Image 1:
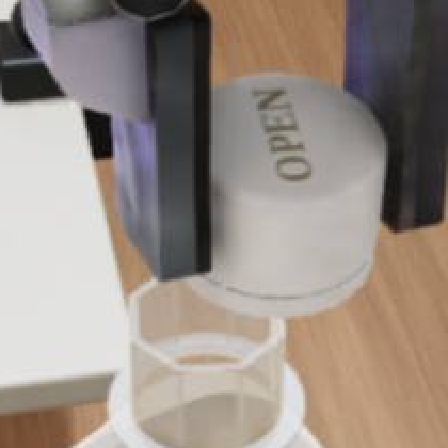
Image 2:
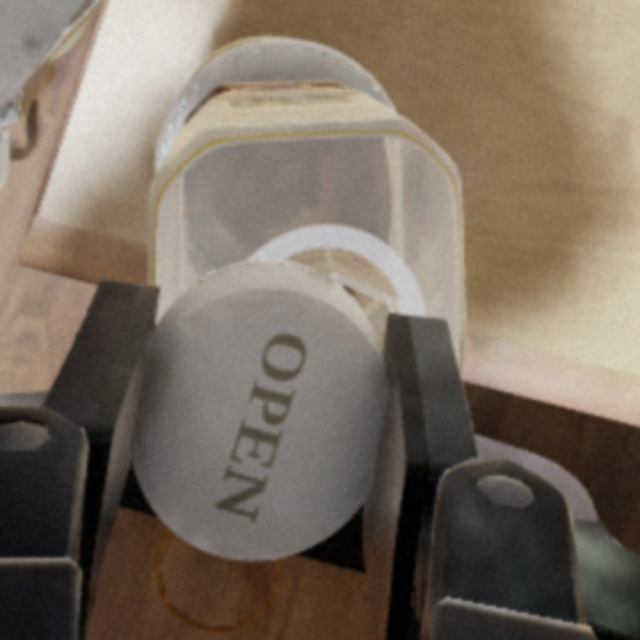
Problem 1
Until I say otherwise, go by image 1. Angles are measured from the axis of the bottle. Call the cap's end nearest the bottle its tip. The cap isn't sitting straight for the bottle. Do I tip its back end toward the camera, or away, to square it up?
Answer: Away

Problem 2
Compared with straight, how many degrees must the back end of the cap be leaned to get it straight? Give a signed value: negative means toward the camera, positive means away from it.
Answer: +2°

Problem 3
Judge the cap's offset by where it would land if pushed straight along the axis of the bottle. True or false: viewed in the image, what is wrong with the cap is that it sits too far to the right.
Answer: True

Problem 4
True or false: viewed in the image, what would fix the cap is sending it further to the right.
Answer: False

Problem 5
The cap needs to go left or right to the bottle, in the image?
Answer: Left

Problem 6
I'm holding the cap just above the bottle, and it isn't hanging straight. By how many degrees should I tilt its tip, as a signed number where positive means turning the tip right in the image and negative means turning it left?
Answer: 3°

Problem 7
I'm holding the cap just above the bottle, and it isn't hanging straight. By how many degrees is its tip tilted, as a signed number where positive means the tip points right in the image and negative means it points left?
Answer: -3°

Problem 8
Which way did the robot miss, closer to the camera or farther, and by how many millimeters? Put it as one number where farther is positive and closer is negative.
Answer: +3.3 mm

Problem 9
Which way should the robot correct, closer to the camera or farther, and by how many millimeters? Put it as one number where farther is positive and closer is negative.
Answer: -3.3 mm
